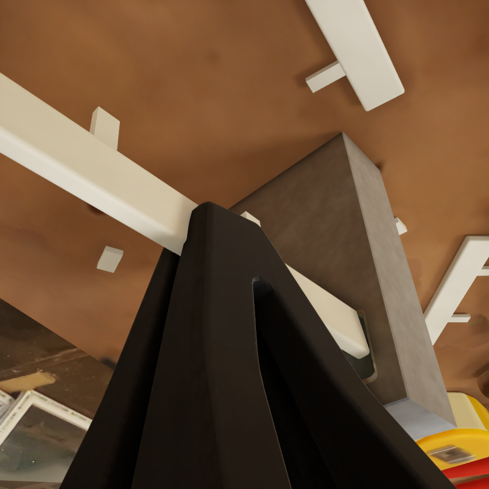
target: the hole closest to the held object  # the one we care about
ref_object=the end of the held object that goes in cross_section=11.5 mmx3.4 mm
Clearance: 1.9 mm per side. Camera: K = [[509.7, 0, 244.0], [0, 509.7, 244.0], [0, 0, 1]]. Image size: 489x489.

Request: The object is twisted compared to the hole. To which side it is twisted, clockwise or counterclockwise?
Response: Counterclockwise
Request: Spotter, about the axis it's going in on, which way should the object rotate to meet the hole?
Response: Clockwise
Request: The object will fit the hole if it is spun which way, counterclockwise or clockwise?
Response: clockwise
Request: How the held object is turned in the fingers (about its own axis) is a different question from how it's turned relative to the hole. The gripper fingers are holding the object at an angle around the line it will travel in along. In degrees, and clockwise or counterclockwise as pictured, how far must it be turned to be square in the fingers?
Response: 7.0 degrees, clockwise
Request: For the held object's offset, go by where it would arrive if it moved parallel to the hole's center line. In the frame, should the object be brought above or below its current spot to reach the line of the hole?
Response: Below
